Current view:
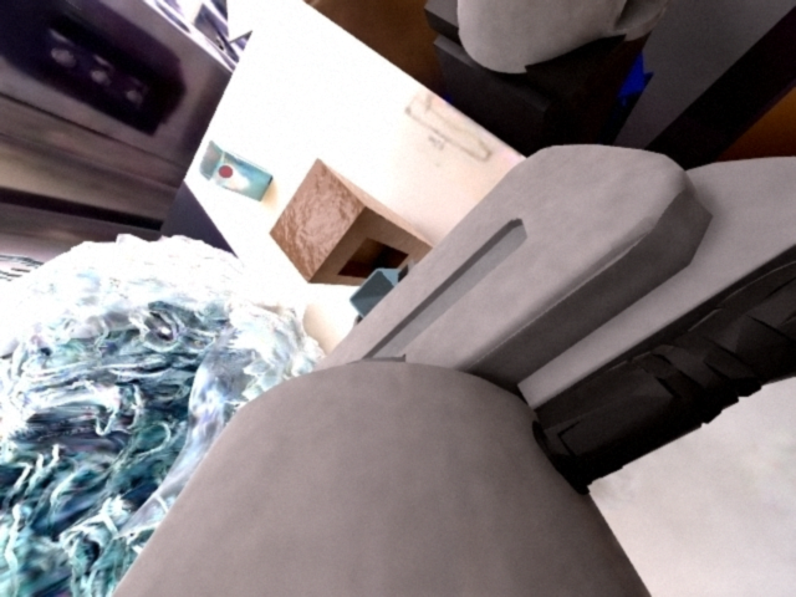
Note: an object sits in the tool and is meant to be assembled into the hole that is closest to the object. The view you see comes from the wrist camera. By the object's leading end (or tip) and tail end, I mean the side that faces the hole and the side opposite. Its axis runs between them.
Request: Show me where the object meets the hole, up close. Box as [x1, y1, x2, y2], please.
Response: [290, 190, 440, 340]
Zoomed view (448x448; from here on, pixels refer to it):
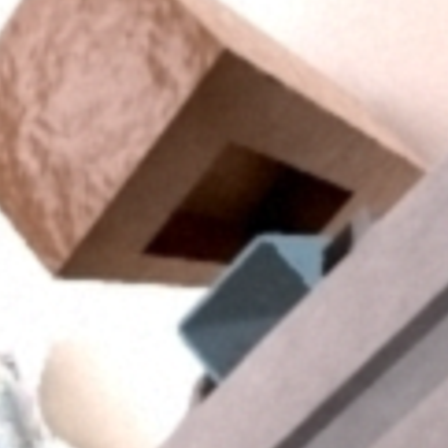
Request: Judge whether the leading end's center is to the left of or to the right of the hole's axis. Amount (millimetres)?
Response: left, 5.7 mm
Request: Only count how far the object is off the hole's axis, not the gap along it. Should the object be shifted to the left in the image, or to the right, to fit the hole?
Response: It should be shifted to the right.
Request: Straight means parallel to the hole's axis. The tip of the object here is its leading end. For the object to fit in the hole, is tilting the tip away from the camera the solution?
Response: Yes
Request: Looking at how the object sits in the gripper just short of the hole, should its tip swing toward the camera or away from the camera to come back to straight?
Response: Its tip should swing 6° away from the camera.
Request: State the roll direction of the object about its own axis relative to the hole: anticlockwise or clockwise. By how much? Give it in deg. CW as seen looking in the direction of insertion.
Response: 0°
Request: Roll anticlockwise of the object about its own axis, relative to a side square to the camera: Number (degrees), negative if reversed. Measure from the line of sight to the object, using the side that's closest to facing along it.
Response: 18
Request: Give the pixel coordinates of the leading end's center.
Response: (283, 275)
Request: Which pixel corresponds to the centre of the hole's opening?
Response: (263, 218)
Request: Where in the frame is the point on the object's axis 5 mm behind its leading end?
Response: (296, 290)
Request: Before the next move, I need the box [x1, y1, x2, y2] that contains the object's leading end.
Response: [172, 228, 365, 327]
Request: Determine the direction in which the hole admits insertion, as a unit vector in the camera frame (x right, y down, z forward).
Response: [-0.64, -0.71, 0.28]
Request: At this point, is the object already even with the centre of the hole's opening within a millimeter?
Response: no
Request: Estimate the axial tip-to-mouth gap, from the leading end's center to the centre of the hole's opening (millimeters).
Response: 13.9 mm
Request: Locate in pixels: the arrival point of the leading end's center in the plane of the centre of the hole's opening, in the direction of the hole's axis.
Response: (248, 236)
